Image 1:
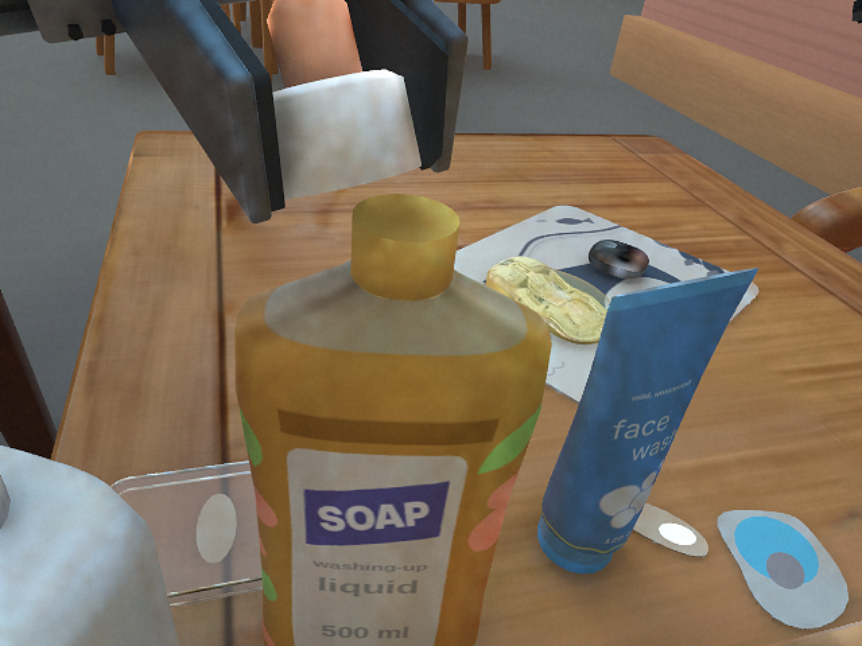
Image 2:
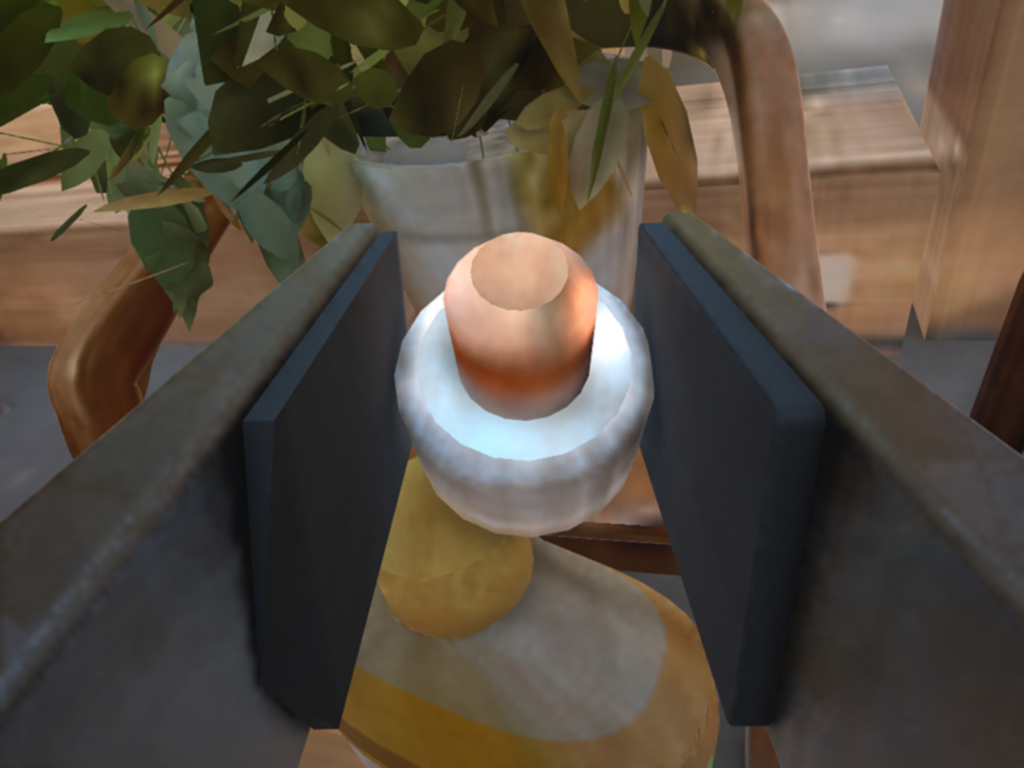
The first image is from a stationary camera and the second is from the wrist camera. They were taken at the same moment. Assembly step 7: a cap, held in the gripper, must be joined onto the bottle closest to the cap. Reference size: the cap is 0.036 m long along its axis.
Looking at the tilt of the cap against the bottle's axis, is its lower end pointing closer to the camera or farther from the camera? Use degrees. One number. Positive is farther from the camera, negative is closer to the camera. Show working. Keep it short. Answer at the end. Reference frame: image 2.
If it were straight, the cap would be seen about 48° from end-on
It's seen about 25° from end-on
Its tail end leans 48 - 25 = 23° closer to the camera, so its lower end points farther from the camera
Answer: 23
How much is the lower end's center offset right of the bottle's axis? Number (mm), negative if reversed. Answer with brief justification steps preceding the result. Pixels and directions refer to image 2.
Lower end at [526, 428], bottle at [436, 508]
Gap along the axis ≈ 11.6 mm
Pushed straight on, it lands at [539, 484]
Its miss has a component of 105.1 px right
Scale that way ≈ 6.64 px/mm
Offset = 105.1 / 6.64 = 15.8 mm
Answer: 15.8
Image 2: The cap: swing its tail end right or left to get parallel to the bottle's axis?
Left
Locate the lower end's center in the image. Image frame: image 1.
[349, 180]
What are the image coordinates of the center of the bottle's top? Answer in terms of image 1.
[406, 216]
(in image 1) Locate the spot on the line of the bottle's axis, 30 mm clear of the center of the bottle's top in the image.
[417, 82]
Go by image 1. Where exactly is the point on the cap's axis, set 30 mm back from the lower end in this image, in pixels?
[310, 24]
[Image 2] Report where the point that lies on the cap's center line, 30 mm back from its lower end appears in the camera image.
[521, 306]
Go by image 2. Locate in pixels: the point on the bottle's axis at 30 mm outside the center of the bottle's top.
[378, 350]
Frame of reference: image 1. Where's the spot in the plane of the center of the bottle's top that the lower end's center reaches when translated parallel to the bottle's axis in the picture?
[347, 231]
